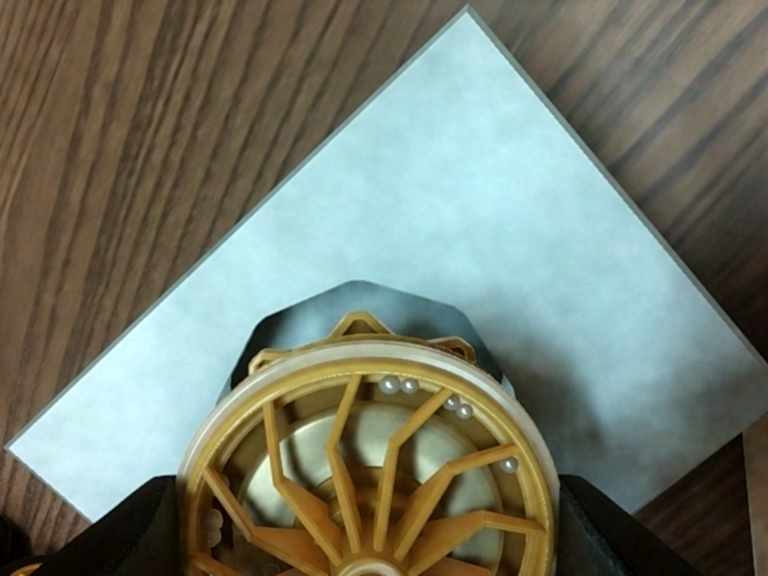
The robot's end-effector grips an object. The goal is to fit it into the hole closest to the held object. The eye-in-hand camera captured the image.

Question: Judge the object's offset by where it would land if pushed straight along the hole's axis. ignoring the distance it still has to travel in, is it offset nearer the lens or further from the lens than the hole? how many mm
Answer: further from the lens, 3.1 mm
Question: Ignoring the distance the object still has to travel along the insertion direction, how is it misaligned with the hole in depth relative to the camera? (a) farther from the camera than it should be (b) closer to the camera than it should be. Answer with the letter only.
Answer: a
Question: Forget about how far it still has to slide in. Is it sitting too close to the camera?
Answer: No
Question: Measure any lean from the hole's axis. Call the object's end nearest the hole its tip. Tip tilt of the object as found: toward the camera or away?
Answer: As found, the tip is tilted 5° away from the camera.
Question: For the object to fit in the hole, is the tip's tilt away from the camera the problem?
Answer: Yes
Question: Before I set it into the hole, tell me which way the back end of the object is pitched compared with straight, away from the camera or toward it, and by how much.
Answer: Toward the camera by 5°
